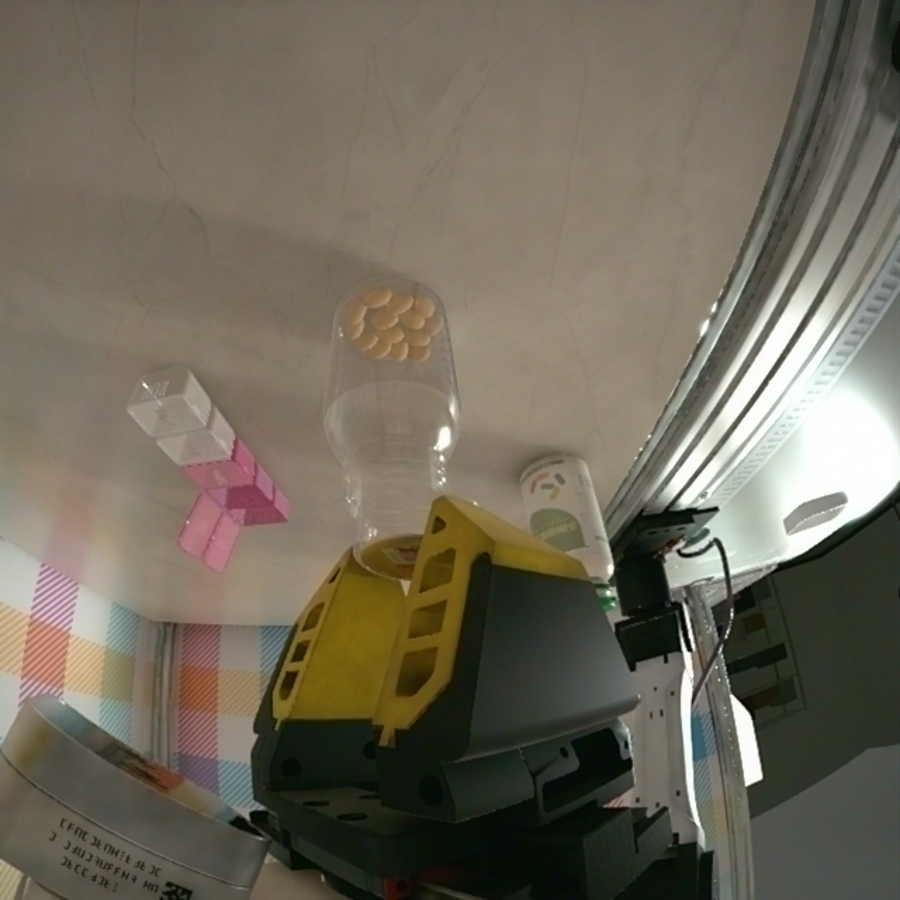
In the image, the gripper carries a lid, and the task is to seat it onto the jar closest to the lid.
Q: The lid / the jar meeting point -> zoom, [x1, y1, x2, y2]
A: [330, 370, 610, 650]
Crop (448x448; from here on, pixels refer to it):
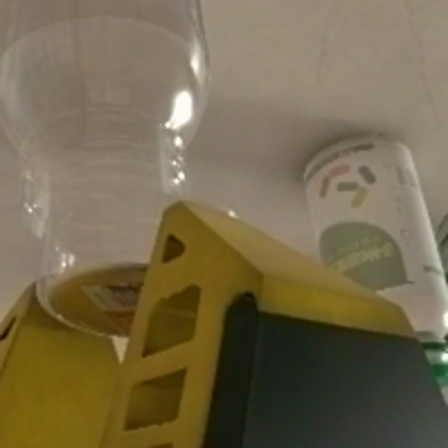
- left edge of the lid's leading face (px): (46, 229)
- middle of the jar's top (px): (104, 216)
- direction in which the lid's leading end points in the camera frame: [0.03, -0.80, 0.59]
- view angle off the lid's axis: 62°
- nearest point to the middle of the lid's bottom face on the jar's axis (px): (105, 244)
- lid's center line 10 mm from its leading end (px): (142, 282)
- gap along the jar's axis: 6.1 mm
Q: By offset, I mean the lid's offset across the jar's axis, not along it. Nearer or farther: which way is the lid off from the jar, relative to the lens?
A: Nearer
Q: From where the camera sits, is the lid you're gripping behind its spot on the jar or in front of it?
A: In front
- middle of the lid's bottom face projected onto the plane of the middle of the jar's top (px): (143, 207)
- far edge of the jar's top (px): (108, 251)
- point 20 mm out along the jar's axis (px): (109, 311)
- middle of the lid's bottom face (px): (145, 235)
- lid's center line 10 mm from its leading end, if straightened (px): (149, 283)
